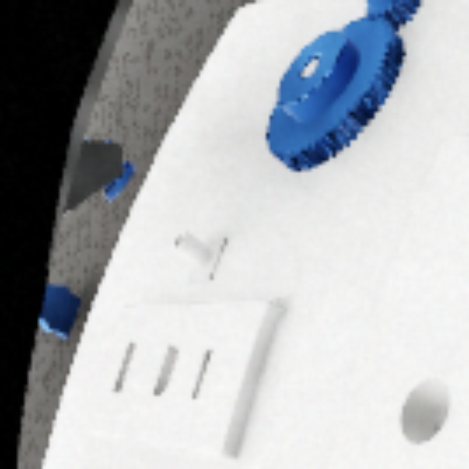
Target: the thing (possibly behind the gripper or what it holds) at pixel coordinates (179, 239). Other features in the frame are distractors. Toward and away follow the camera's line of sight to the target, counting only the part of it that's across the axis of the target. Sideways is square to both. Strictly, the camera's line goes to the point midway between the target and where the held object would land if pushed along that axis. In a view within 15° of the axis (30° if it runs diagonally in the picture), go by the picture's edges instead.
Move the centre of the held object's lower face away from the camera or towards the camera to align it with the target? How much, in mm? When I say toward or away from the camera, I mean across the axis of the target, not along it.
Can't tell exactly from this view: probably between 10.0 mm towards and 5.0 mm away. I'd look again from closer, or from another side.
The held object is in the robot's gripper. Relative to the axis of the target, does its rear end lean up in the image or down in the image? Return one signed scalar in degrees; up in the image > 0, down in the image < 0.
8
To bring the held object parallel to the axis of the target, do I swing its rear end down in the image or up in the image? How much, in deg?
Down, 8°
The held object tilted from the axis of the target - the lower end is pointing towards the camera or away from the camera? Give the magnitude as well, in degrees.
Towards, 9°
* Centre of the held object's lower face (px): (122, 183)
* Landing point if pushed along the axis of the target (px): (179, 227)
